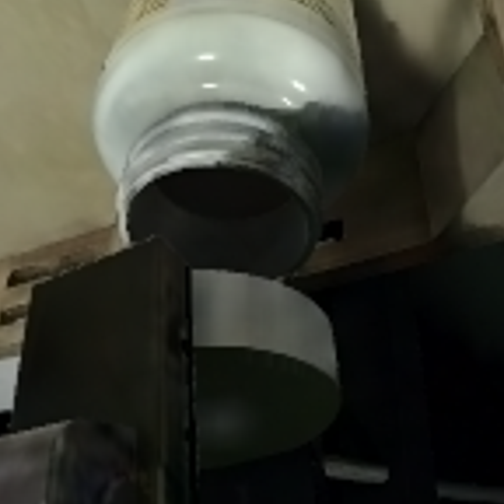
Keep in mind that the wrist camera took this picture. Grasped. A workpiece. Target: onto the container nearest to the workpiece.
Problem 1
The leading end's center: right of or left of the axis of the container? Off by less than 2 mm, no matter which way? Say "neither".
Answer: neither
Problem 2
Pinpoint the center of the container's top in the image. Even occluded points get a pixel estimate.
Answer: (217,233)
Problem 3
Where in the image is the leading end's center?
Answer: (199,351)
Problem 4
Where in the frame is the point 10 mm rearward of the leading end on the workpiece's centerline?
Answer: (202,410)
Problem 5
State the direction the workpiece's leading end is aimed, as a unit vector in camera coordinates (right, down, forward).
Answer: [-0.11, -0.68, 0.72]
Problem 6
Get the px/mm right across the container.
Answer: 5.8
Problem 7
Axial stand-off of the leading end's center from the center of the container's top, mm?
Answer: 23.8 mm
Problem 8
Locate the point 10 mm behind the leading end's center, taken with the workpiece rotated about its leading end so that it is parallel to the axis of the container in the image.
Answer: (193,411)
